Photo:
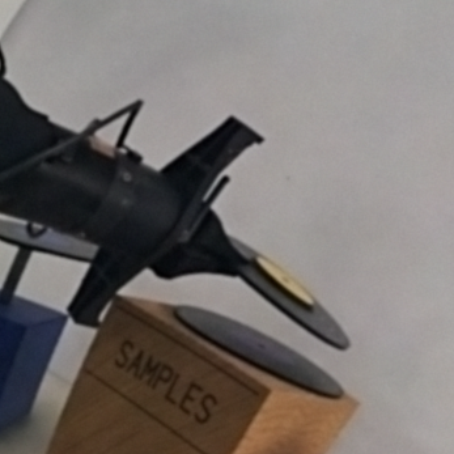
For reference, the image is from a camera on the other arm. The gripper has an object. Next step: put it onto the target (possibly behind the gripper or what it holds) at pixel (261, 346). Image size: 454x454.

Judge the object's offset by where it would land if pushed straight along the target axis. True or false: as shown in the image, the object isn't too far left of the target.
False

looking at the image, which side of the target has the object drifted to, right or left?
left

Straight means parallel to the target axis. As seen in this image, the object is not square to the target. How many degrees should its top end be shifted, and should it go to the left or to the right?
11.9 degrees, to the left

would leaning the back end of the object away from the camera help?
yes

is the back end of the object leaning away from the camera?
no
